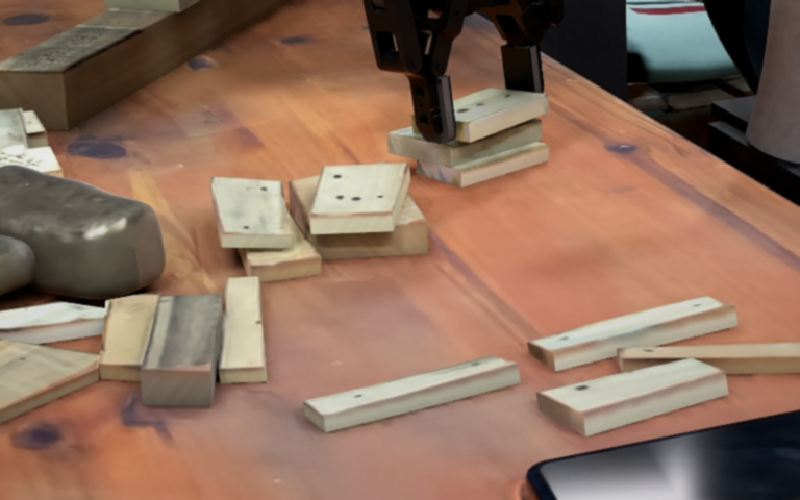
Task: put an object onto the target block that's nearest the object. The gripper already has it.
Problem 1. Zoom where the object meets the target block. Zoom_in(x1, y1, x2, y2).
zoom_in(350, 20, 640, 310)
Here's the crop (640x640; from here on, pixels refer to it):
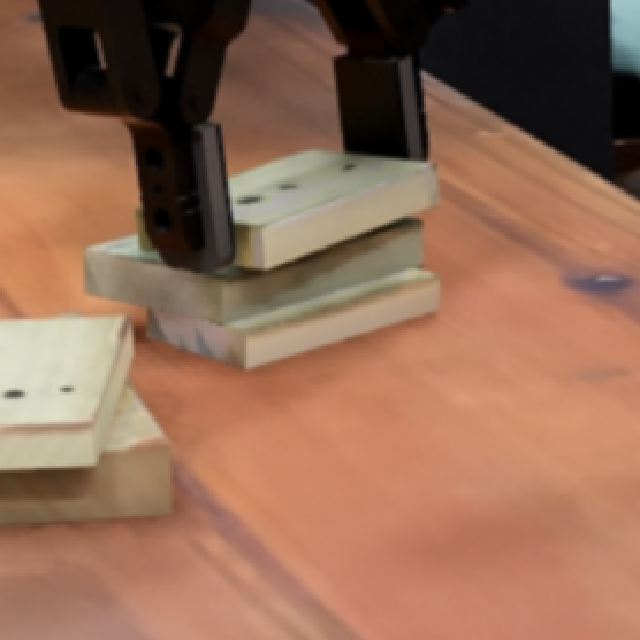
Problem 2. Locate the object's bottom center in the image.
(289, 227)
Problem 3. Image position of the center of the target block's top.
(253, 233)
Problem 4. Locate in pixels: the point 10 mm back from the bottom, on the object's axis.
(285, 190)
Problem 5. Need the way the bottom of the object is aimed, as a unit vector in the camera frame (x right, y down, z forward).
[0.13, 0.94, 0.31]
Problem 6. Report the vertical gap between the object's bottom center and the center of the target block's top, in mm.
3 mm
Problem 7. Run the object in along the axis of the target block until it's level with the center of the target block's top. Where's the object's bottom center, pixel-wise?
(290, 237)
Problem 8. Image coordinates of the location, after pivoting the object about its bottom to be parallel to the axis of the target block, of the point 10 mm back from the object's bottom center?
(287, 190)
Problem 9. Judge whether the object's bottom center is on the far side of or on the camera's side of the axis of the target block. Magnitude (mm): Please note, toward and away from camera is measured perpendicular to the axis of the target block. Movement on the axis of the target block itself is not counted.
camera's side, 5 mm
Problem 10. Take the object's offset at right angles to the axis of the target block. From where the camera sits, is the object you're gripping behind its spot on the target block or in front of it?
In front
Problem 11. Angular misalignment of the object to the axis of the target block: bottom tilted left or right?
right
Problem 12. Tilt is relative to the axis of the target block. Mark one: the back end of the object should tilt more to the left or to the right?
right
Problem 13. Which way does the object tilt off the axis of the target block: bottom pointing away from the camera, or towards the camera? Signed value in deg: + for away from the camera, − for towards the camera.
-2
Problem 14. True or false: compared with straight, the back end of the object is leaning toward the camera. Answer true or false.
false
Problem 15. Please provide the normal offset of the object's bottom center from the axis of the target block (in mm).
11 mm
